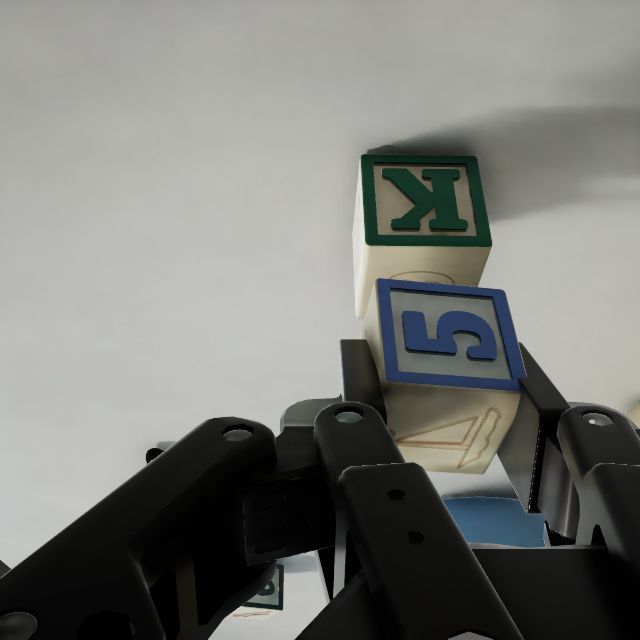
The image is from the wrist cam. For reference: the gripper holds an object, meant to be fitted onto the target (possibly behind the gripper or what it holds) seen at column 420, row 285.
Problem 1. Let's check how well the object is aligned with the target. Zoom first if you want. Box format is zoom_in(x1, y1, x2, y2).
zoom_in(270, 90, 630, 450)
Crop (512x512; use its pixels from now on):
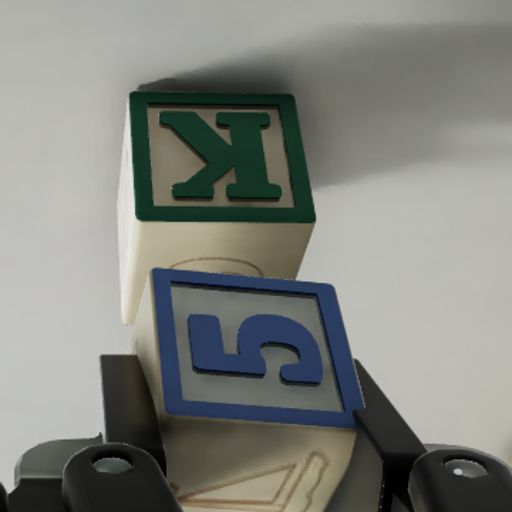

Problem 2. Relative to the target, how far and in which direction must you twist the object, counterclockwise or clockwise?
Twist it 6° counterclockwise.

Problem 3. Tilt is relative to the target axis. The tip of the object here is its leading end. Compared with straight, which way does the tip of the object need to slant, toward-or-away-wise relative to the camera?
Toward the camera

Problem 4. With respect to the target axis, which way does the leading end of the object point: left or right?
Left

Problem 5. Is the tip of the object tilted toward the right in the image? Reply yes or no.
no

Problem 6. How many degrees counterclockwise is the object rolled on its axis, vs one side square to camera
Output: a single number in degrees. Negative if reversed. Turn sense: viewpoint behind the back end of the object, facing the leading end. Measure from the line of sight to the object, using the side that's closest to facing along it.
-19

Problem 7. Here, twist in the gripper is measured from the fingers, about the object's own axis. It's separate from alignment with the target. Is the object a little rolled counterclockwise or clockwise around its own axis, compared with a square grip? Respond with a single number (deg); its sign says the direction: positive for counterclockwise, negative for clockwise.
-6
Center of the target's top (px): [213, 278]
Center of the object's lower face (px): [219, 339]
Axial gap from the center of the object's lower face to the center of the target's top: 12.8 mm
